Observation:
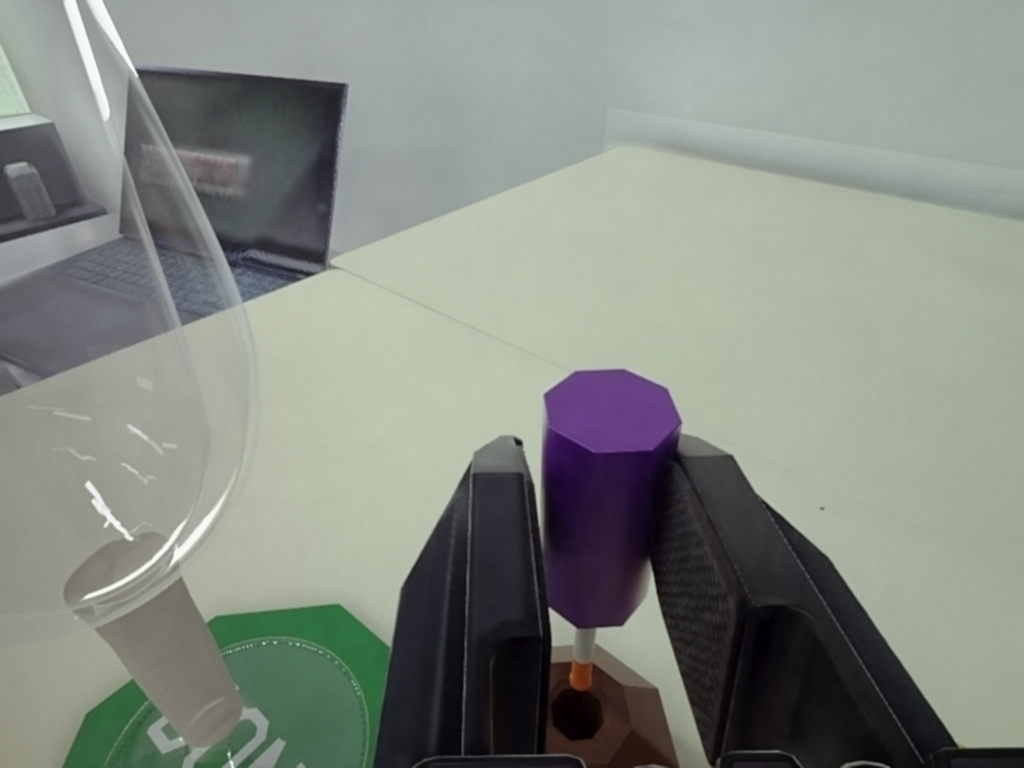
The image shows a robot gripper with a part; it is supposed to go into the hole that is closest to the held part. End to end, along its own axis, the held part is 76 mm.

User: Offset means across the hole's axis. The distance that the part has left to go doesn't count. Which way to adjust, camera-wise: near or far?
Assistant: Near.
